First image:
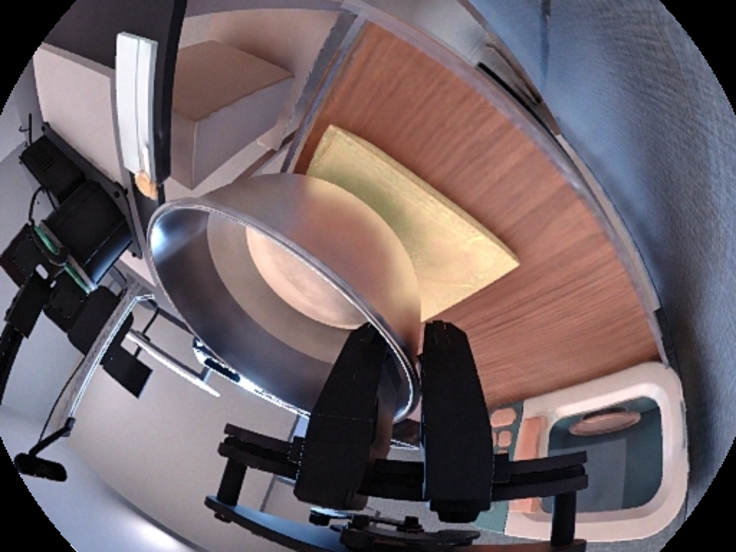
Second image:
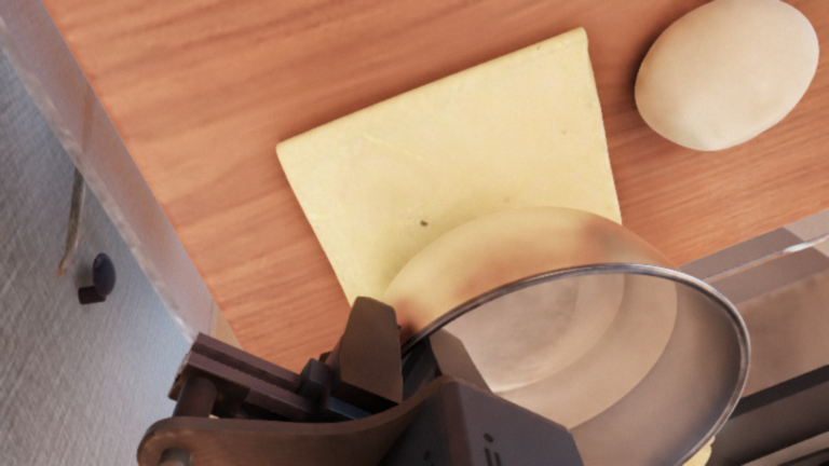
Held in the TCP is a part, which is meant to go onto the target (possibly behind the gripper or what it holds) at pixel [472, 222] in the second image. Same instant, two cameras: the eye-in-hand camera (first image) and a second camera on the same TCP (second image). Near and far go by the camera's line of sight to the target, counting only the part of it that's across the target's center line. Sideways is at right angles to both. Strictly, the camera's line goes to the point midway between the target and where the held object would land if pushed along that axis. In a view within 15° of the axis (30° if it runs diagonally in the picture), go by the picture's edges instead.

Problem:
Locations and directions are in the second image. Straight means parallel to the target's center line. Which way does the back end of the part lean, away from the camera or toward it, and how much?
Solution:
Away from the camera, 6 degrees.
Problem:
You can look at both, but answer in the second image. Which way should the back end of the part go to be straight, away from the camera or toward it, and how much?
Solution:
Toward the camera, 6 degrees.
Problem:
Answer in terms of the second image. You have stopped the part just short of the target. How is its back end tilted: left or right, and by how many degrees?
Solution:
Left, 6°
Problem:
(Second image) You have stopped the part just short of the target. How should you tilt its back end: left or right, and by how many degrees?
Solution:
Right, 6°
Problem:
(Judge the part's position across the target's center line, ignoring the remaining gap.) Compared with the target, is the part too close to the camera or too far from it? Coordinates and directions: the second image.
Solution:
Too far
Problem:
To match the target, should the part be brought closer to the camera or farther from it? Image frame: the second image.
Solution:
Closer
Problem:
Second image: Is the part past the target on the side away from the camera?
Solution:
Yes
